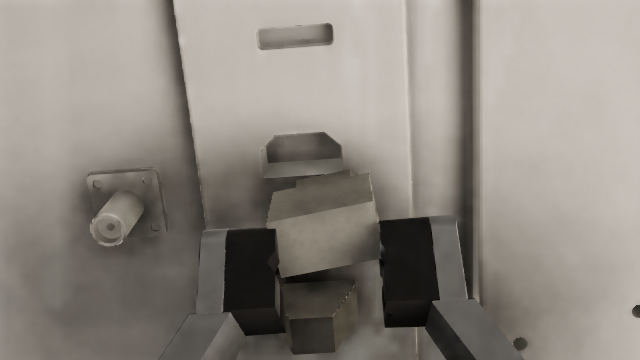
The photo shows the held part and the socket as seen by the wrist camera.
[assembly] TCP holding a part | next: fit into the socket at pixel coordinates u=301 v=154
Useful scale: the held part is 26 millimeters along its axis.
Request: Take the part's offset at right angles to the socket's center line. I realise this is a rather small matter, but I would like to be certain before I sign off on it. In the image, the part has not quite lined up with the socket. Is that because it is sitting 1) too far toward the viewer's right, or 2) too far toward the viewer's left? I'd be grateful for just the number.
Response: 1
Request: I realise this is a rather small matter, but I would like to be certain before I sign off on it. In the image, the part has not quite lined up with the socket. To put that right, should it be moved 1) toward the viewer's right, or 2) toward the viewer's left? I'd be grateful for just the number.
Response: 2
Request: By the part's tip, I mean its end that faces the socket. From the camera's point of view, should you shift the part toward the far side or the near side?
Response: The near side
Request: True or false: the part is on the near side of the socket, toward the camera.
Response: False
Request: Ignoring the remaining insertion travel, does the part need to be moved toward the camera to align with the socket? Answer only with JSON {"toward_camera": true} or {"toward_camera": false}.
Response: {"toward_camera": true}
